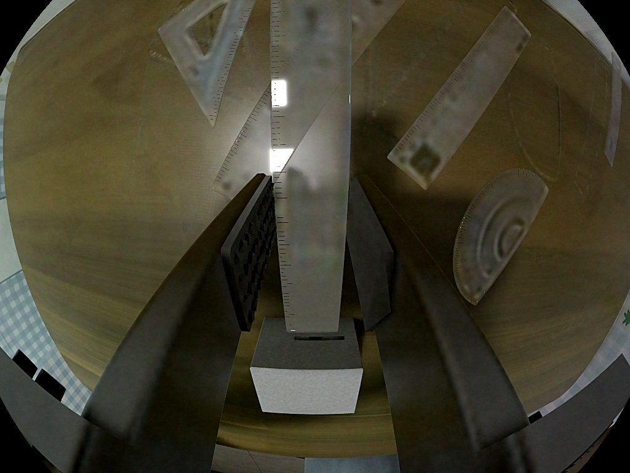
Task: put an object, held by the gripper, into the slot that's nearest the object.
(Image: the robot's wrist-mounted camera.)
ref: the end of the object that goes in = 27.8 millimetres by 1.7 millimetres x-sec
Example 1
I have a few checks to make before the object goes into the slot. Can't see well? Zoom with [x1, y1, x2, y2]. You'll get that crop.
[190, 120, 430, 360]
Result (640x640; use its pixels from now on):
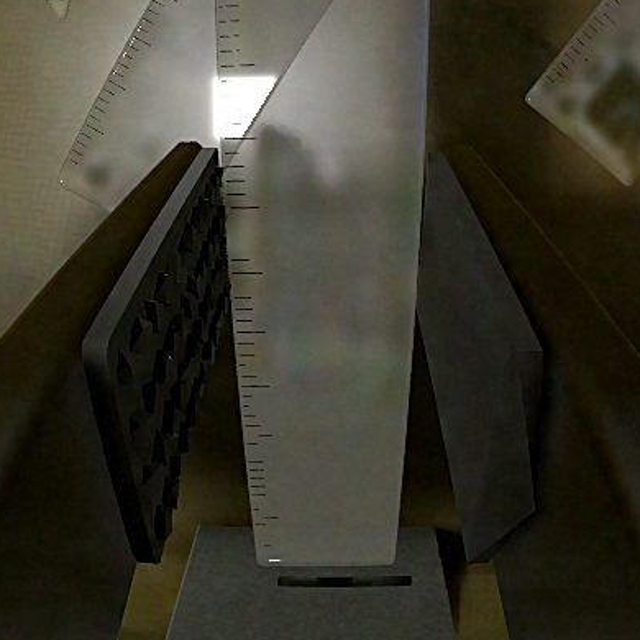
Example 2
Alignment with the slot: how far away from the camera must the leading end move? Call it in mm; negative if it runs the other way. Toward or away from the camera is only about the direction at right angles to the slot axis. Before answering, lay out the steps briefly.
Leading end at (325, 565), slot at (345, 581)
Gap along the axis ≈ 9.8 mm
Pushed straight in, it lands at (325, 599)
Its miss has a component of 17.3 px toward the camera
Scale that way ≈ 3.11 px/mm
Offset = 17.3 / 3.11 = 5.6 mm
=> 5.6
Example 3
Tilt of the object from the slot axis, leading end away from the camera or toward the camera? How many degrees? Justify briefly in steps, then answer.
If it were straight, the object would be seen about 49° from end-on
It's seen about 40° from end-on
Its rear end leans 49 - 40 = 9° toward the camera, so its leading end points away from the camera
=> Away, 9°
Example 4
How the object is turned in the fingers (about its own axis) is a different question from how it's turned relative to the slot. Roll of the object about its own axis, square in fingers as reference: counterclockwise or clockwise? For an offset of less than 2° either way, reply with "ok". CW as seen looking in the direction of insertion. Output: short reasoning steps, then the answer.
Across its leading end, its midline runs from (260, 563) to (390, 565)
Square in the fingers, that would run from (259, 564) to (390, 564)
So it's rolled about 1° clockwise
=> ok
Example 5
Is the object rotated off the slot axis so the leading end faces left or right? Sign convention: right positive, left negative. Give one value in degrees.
0
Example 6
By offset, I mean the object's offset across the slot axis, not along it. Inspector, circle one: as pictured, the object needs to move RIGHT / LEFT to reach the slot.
Right
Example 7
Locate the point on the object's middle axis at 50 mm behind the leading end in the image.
(323, 357)
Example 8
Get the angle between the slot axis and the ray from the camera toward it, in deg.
47°
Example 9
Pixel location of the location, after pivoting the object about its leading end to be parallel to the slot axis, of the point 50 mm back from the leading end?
(322, 337)
